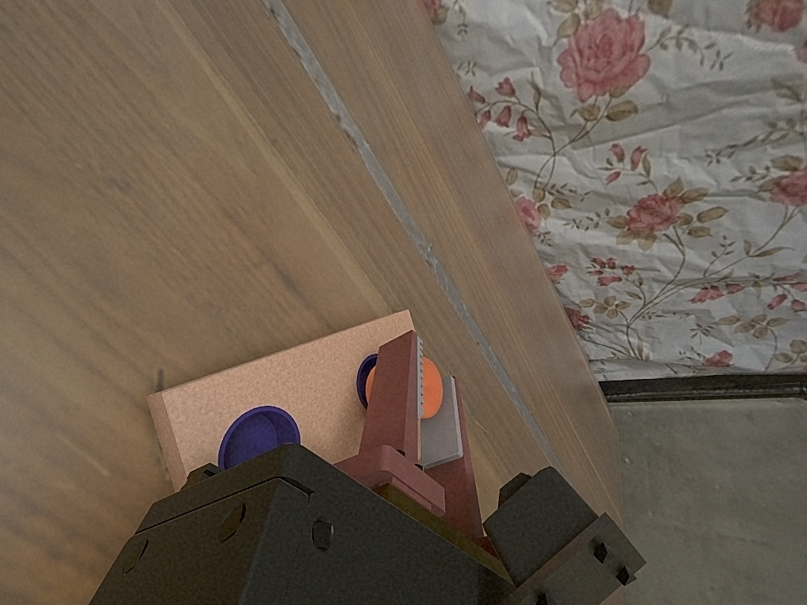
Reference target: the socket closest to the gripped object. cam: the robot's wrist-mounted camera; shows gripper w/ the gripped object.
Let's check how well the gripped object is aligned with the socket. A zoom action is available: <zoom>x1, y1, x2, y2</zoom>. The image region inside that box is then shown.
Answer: <zoom>320, 320, 470, 470</zoom>
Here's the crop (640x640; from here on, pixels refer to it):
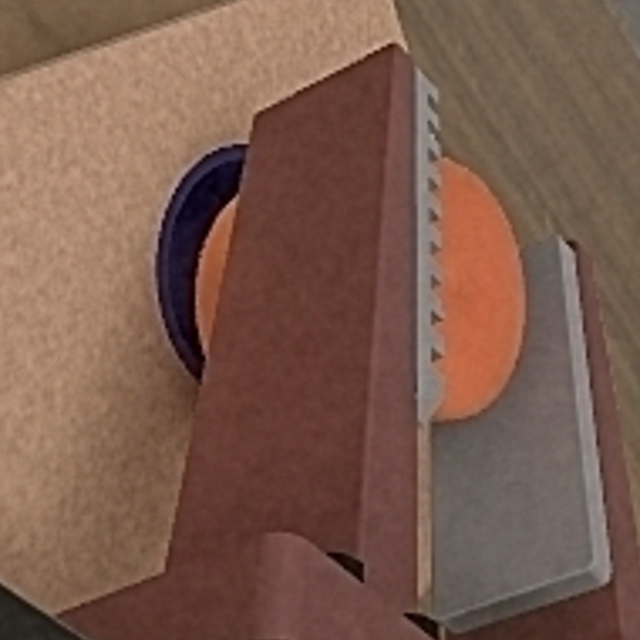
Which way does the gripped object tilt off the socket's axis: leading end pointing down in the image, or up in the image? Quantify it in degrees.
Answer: down, 1°
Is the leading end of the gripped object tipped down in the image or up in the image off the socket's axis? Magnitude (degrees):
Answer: down, 1°
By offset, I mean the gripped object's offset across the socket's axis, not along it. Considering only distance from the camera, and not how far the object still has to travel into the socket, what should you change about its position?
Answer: Move it farther from the camera
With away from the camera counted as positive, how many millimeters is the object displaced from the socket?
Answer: -6.7 mm
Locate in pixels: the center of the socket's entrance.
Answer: x=253, y=271
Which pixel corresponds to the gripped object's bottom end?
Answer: x=282, y=303
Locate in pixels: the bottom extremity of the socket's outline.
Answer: x=262, y=390
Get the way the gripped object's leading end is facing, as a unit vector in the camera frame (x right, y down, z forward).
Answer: [-0.76, 0.25, 0.60]
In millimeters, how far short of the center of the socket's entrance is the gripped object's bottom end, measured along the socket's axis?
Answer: 11.0 mm
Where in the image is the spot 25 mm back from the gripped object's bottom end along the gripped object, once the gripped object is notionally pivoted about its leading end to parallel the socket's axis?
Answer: x=457, y=288
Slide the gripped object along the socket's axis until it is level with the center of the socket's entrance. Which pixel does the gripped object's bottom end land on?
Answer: x=215, y=309
